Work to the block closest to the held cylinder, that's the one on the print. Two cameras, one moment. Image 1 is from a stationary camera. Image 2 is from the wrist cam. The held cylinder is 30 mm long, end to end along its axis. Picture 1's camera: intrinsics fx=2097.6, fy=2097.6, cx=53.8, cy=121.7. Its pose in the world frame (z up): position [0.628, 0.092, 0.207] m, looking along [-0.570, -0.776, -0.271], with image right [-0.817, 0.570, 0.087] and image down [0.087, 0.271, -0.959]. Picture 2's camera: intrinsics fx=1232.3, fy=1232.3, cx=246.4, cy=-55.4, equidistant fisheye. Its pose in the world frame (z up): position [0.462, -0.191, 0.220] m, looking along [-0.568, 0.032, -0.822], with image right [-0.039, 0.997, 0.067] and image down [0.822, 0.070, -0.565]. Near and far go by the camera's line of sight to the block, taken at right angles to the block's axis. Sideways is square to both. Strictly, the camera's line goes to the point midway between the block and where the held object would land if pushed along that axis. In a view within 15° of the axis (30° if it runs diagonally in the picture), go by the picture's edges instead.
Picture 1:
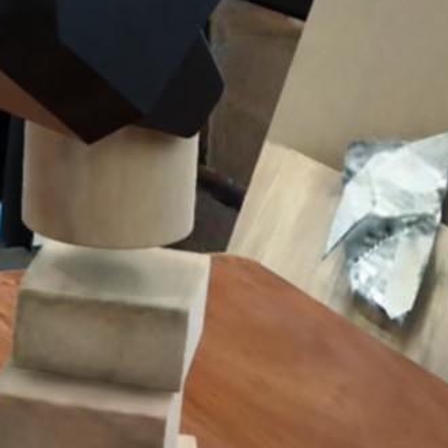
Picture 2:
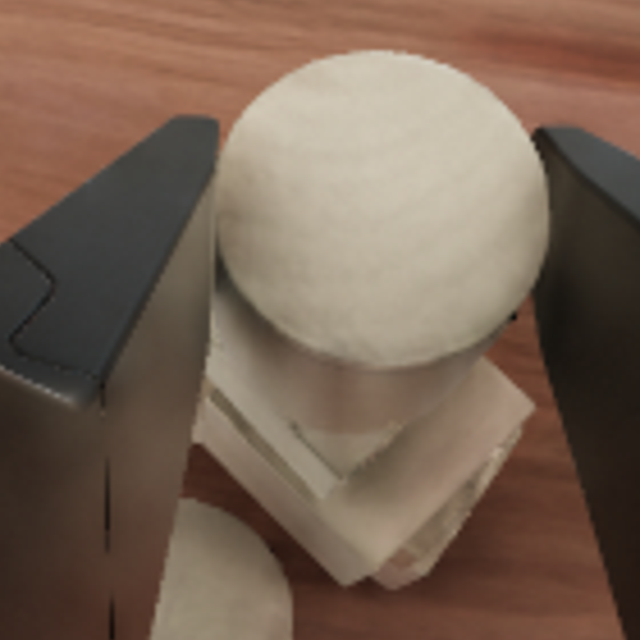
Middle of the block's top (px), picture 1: [116, 268]
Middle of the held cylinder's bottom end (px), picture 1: [107, 223]
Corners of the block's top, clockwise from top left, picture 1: [49, 230], [212, 254], [190, 310], [15, 284]
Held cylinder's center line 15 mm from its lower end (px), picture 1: [112, 137]
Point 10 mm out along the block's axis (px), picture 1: [122, 213]
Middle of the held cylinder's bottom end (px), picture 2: [349, 303]
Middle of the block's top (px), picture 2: [345, 304]
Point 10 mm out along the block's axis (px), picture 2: [358, 275]
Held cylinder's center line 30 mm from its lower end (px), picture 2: [386, 199]
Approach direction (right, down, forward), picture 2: [-0.07, 0.57, 0.82]
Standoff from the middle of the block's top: 8.2 mm
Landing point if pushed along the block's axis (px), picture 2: [339, 325]
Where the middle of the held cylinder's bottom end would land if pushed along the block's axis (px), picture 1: [102, 269]
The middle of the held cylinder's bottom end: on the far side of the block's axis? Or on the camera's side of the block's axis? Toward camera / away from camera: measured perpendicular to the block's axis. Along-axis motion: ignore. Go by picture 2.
Camera's side
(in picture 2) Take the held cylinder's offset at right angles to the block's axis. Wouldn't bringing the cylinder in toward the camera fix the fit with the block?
No
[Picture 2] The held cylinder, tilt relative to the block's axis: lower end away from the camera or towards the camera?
Away
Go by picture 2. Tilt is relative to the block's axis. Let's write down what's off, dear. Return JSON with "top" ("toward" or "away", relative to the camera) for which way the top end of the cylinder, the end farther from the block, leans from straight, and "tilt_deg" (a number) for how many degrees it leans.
{"top": "toward", "tilt_deg": 1.8}
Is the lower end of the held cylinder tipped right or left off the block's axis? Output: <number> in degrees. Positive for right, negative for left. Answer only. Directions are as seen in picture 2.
1.7
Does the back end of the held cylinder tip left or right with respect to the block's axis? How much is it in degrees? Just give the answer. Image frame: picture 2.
Left, 1.7 deg
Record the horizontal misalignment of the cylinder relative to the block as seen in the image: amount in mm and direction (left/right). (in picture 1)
2.4 mm left
